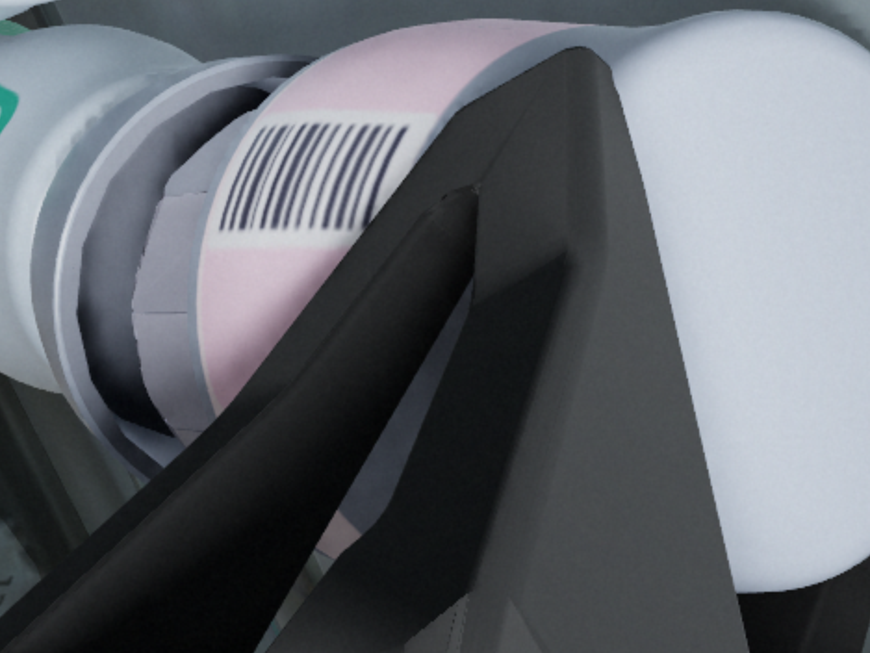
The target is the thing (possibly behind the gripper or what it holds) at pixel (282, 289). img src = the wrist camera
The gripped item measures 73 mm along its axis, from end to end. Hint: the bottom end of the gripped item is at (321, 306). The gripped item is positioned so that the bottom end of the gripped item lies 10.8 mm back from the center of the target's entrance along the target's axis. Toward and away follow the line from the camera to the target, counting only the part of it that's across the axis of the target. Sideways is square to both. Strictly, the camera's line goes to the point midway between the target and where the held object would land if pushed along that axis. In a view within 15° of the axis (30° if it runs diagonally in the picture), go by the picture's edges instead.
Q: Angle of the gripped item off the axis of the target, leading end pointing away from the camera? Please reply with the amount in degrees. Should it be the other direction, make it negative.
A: -3
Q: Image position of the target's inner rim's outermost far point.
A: (454, 357)
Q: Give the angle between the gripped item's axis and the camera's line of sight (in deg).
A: 30 degrees
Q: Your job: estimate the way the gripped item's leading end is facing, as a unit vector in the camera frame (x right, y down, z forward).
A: [-0.54, 0.03, 0.84]
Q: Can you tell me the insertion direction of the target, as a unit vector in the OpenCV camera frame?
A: [-0.43, -0.14, 0.89]
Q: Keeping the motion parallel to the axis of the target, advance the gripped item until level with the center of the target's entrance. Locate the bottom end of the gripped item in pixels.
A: (283, 291)
